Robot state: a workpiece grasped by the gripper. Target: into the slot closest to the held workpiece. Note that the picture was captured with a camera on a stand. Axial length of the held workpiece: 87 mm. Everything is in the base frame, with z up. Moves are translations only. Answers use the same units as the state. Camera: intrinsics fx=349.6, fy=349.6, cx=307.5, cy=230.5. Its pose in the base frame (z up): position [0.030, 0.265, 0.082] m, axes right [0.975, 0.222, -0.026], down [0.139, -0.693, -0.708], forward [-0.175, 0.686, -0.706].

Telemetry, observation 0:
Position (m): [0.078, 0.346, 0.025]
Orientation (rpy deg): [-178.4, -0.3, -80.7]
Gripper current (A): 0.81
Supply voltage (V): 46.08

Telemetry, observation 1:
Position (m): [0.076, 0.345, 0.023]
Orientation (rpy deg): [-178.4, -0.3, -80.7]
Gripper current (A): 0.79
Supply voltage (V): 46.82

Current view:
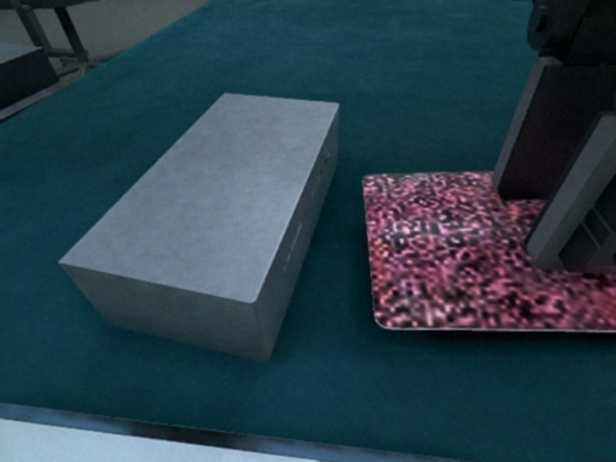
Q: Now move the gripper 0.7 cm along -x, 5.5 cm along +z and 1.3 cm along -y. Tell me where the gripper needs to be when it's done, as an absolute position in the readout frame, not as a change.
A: [0.069, 0.332, 0.078]
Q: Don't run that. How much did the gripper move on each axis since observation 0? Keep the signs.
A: [-0.002, -0.001, -0.002]
